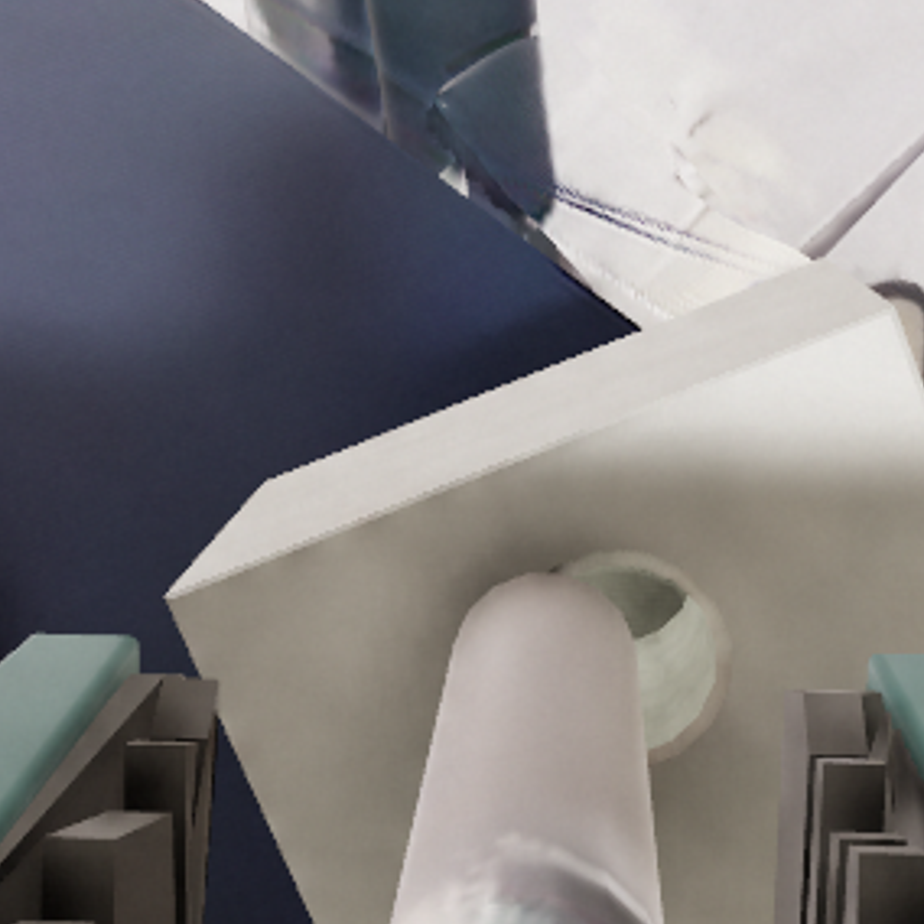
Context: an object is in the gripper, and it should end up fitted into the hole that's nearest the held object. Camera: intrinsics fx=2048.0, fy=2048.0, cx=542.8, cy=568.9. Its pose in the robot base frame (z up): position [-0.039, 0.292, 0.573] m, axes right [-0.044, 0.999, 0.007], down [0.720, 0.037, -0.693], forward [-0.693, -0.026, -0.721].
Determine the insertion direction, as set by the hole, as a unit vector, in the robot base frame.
[-0.84, -0.01, -0.55]

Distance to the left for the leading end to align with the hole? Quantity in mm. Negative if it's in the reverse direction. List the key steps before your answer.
Leading end at (544, 662), hole at (617, 661)
Gap along the axis ≈ 1.4 mm
Pushed straight in, it lands at (545, 657)
Its miss has a component of 72.3 px to the left
Scale that way ≈ 11.47 px/mm
Offset = 72.3 / 11.47 = 6.3 mm
=> -6.3

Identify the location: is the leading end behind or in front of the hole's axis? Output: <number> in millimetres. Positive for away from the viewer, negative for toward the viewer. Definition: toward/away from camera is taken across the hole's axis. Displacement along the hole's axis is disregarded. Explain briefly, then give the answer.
Leading end at (544, 662), hole at (617, 661)
Gap along the axis ≈ 1.4 mm
Pushed straight in, it lands at (545, 657)
Its miss has a component of 1.1 px toward the viewer
Scale that way ≈ 11.07 px/mm
Offset = 1.1 / 11.07 = 0.1 mm
=> -0.1

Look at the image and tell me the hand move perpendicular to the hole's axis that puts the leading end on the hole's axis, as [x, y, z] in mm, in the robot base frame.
[0.0, 6.3, -0.1]

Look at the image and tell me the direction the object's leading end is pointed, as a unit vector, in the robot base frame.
[-0.84, -0.02, -0.54]
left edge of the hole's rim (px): (518, 657)
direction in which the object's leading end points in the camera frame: [0.02, -0.23, 0.97]
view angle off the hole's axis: 15°
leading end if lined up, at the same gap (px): (617, 665)
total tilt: 1°
